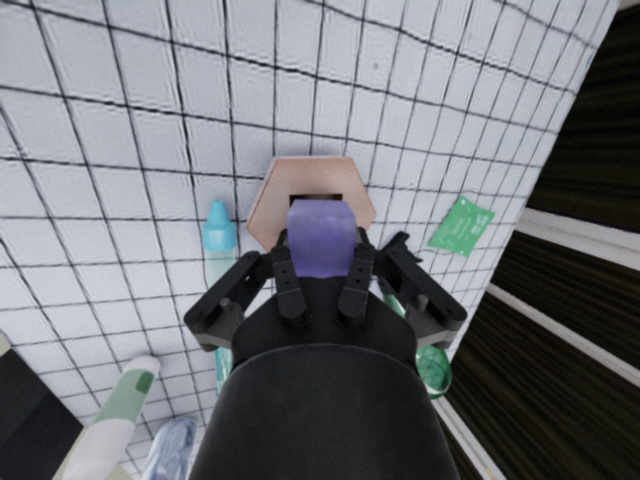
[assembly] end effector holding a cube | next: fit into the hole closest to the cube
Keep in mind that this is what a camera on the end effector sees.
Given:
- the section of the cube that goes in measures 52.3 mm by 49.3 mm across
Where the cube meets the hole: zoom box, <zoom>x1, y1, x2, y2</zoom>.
<zoom>260, 160, 380, 280</zoom>
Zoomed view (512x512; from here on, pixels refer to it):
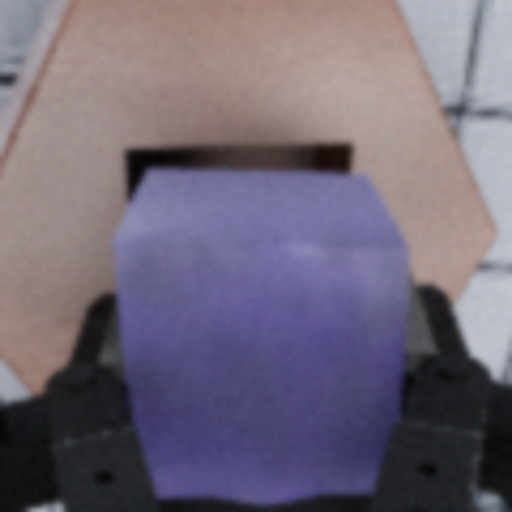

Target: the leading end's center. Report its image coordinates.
(259, 279)

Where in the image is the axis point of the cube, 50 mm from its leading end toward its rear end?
(254, 375)

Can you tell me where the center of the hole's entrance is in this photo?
(243, 261)

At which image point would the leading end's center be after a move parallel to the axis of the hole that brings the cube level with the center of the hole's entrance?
(244, 260)

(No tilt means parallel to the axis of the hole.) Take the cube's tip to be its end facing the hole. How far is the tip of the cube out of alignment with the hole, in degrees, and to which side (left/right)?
17 degrees, right

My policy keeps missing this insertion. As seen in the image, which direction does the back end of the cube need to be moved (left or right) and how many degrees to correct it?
Right, 17 degrees

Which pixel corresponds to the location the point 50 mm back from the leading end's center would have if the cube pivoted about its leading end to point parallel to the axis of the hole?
(336, 377)

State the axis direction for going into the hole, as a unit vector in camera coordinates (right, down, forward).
[-0.27, -0.41, 0.87]

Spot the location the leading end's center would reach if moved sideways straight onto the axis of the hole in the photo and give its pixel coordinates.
(257, 279)

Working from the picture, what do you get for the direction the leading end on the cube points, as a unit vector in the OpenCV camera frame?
[0.02, -0.41, 0.91]
